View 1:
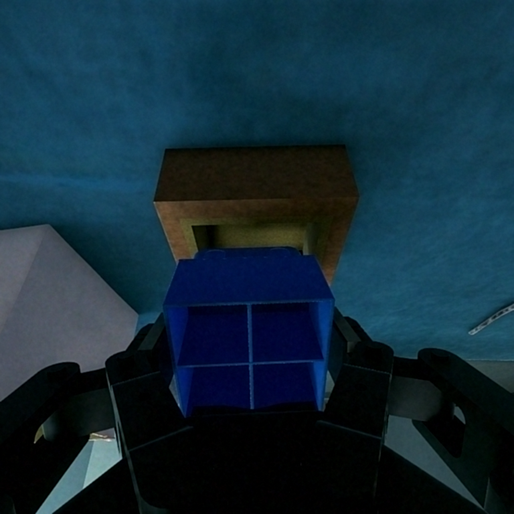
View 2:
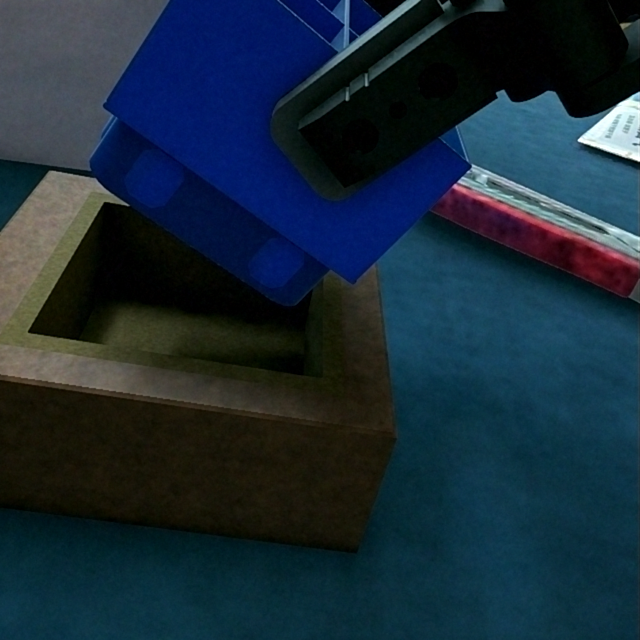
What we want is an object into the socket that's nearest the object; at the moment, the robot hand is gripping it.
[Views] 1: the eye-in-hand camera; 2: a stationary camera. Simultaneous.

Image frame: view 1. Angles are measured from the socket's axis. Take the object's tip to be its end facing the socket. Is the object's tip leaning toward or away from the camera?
It's leaning away from the camera.
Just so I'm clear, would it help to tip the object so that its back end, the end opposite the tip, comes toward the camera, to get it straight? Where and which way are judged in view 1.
No
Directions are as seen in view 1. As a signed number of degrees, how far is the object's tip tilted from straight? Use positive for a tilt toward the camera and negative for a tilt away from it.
-28.1°
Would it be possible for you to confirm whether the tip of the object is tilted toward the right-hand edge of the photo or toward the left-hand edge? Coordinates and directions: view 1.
It is tilted toward the left-hand edge.
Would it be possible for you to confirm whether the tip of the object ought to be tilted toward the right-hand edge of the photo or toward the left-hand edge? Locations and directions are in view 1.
It ought to be tilted toward the right-hand edge.
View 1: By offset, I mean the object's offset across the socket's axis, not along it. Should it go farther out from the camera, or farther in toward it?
Farther out from the camera, 0.9 mm.
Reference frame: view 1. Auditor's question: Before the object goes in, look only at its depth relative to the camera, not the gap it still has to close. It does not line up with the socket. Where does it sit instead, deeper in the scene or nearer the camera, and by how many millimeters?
Nearer the camera, 0.9 mm
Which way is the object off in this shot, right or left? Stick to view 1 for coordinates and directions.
It's off to the left.
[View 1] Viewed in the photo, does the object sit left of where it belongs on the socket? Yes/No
Yes
